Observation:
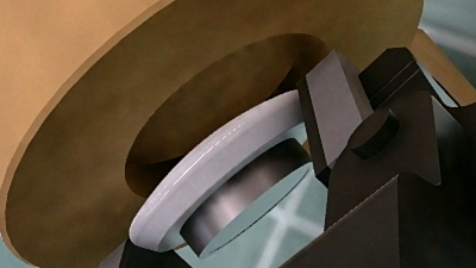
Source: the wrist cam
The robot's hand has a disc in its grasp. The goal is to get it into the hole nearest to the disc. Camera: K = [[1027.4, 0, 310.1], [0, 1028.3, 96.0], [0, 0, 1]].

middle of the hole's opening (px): (231, 120)
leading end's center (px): (205, 146)
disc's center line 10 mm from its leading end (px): (254, 205)
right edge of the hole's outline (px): (329, 50)
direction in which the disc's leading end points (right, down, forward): [-0.64, -0.75, 0.17]
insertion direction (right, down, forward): [-0.56, -0.72, 0.41]
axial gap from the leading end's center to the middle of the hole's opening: 1 mm
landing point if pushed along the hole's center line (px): (200, 139)
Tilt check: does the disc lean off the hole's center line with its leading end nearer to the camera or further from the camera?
nearer
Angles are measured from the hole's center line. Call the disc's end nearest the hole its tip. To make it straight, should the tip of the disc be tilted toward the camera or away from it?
The tip should be tilted 13.6° away from the camera.
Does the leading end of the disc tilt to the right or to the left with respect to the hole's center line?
left
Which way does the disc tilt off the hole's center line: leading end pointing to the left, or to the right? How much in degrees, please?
3.9 deg left
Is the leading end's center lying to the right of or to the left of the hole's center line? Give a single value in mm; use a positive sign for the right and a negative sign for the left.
-5
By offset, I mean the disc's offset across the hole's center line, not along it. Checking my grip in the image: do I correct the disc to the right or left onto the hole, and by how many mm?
Right, 5 mm
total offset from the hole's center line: 5 mm
